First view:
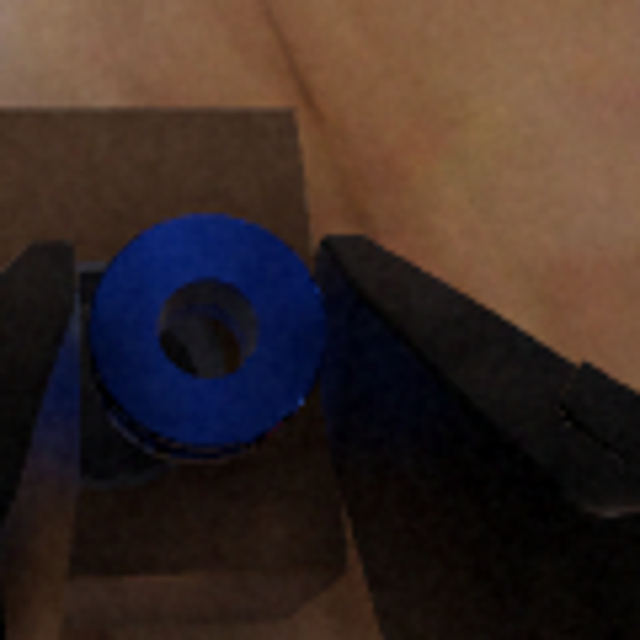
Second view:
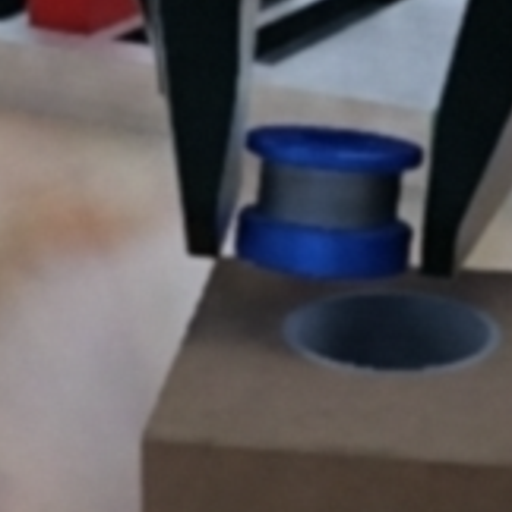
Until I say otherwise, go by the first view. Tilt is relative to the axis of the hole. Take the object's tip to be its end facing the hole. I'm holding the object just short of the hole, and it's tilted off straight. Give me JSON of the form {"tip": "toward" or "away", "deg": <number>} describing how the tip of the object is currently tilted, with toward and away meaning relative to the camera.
{"tip": "away", "deg": 11}
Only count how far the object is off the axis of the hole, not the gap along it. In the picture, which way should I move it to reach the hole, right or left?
left
